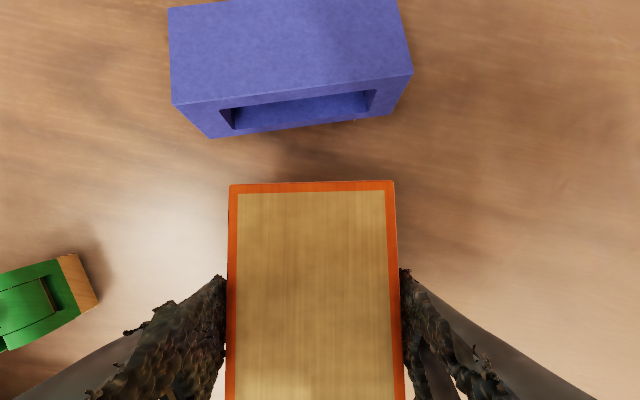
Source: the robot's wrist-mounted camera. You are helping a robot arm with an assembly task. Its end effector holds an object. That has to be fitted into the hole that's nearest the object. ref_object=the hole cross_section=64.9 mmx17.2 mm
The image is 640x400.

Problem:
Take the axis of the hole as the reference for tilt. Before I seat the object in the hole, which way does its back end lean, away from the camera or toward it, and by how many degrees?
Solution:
Away from the camera, by 4 degrees.
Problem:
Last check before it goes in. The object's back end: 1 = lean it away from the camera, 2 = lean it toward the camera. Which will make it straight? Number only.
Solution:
2
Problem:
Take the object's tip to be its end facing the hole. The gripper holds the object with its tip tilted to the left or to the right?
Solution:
The tip is tilted to the right.
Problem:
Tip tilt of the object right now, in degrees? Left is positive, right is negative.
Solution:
-7°
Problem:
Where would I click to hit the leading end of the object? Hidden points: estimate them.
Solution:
[311, 184]
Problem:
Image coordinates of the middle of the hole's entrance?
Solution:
[300, 110]
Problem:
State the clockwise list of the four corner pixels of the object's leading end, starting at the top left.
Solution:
[227, 183], [394, 179], [384, 186], [242, 189]
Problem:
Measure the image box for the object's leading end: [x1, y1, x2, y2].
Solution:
[227, 179, 394, 189]
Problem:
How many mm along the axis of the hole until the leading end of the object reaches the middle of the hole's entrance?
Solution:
33.7 mm
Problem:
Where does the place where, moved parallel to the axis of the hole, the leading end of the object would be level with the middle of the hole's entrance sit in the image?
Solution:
[300, 110]
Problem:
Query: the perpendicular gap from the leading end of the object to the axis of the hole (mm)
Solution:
0.2
